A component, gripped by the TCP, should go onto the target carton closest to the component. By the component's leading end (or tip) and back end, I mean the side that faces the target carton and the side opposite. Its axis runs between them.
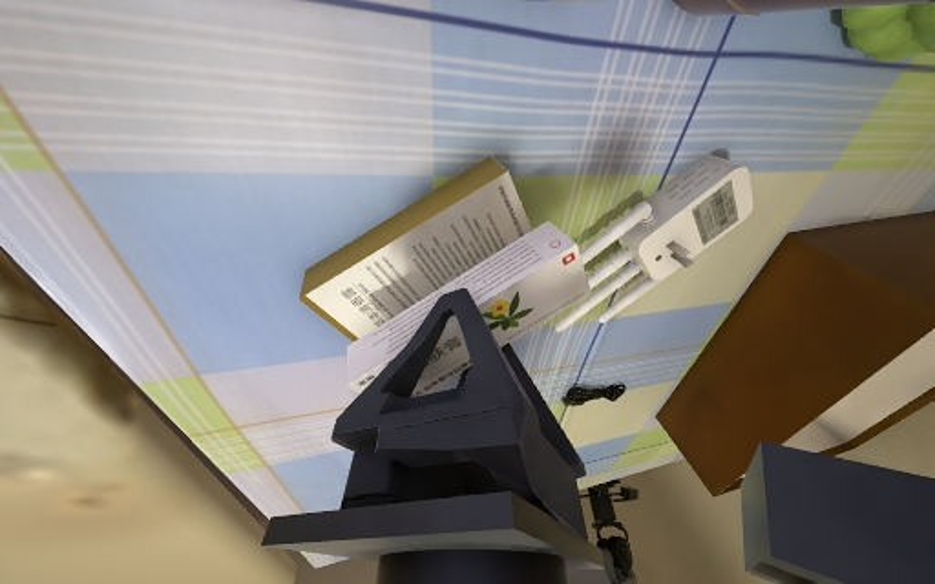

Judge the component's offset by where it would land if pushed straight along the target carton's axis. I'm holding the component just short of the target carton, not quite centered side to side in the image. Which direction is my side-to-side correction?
Leftward.
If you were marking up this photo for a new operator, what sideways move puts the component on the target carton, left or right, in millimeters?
Left, 13 mm
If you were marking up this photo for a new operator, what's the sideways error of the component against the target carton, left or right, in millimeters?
Right, 13 mm
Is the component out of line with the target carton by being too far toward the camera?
No
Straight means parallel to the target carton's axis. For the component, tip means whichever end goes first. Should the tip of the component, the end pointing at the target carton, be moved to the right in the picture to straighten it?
Yes
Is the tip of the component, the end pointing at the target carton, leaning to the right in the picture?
No
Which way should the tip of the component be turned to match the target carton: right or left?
Right
